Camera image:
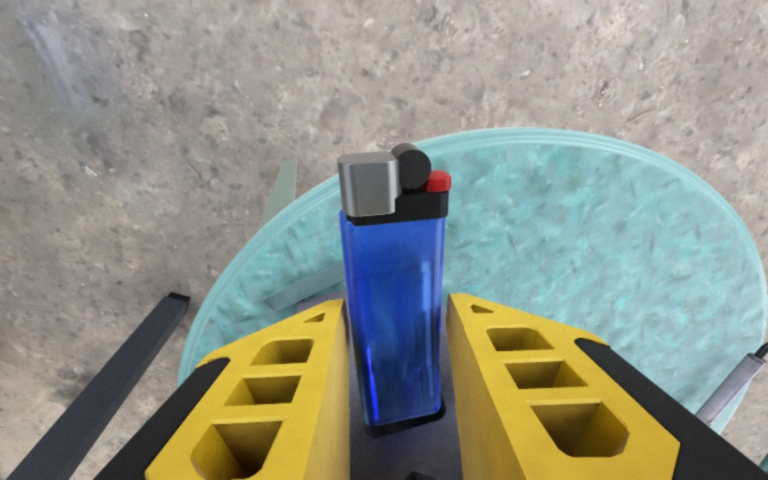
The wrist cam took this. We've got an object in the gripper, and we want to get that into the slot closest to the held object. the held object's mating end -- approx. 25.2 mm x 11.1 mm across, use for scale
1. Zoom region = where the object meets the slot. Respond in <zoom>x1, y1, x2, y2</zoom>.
<zoom>200, 100, 580, 480</zoom>
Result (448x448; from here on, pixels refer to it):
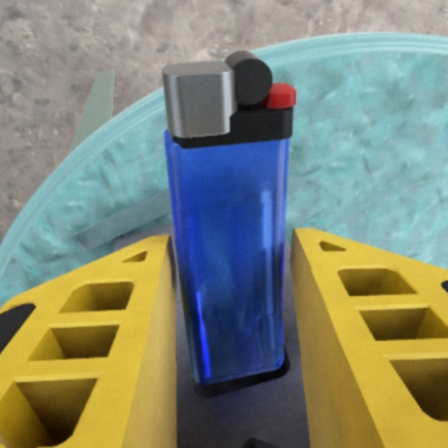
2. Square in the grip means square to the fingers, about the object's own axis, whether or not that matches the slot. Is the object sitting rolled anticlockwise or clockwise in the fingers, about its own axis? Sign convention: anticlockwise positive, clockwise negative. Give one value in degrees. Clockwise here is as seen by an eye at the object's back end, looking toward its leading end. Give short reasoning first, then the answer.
Across its leading end, its midline runs from (190, 368) to (281, 354)
Square in the fingers, that would run from (190, 363) to (282, 359)
So it's rolled about 8° anticlockwise
Final answer: 8
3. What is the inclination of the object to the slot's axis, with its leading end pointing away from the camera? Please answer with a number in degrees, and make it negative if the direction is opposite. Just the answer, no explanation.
3
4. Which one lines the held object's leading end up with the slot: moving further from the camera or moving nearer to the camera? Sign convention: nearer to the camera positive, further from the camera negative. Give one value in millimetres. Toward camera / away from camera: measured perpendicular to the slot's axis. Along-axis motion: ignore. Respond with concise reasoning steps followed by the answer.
Leading end at (236, 361), slot at (240, 367)
Gap along the axis ≈ 5.0 mm
Pushed straight in, it lands at (241, 373)
Its miss has a component of 6.0 px nearer to the camera
Scale that way ≈ 3.14 px/mm
Offset = 6.0 / 3.14 = 1.9 mm
Final answer: -1.9
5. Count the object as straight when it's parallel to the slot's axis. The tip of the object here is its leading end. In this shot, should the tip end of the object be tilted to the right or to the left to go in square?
It should be tilted to the right.
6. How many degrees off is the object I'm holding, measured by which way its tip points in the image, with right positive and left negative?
-12°
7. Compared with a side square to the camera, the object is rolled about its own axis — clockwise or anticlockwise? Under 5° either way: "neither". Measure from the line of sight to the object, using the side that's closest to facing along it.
Anticlockwise
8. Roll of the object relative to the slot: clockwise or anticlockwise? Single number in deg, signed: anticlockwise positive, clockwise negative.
3
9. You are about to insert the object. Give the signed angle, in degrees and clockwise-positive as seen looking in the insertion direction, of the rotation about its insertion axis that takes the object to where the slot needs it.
+3°
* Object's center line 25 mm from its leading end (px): (234, 290)
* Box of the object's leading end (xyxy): [190, 339, 282, 386]
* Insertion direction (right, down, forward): [0.26, 0.87, 0.42]
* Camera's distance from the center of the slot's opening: 12.7 cm
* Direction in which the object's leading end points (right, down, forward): [0.04, 0.90, 0.44]
